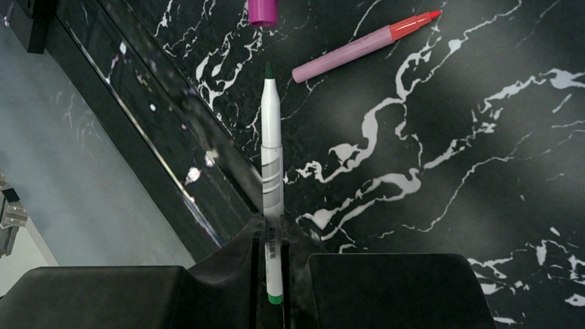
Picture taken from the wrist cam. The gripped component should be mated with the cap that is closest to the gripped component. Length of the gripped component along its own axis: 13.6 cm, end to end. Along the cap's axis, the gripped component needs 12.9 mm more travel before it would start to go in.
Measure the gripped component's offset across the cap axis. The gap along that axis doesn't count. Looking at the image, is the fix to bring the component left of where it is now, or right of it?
The fix is to bring it left.
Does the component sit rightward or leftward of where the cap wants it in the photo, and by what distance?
Rightward, 1.8 mm
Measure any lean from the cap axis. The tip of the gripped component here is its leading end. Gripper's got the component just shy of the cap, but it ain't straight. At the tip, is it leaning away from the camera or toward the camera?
Toward
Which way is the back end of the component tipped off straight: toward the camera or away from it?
The back end is tipped away from the camera.
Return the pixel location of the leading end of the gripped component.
x=269, y=61
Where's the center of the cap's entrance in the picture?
x=263, y=23
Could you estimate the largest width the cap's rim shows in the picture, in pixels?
25 px
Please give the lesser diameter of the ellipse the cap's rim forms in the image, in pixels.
5 px
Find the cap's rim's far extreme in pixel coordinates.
x=263, y=26
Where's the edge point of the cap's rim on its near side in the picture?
x=263, y=21
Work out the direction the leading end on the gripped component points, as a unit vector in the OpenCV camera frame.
[0.00, -0.91, -0.42]
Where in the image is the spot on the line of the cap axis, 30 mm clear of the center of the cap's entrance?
x=266, y=104
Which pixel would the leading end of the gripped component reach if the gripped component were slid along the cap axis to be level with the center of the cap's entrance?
x=268, y=26
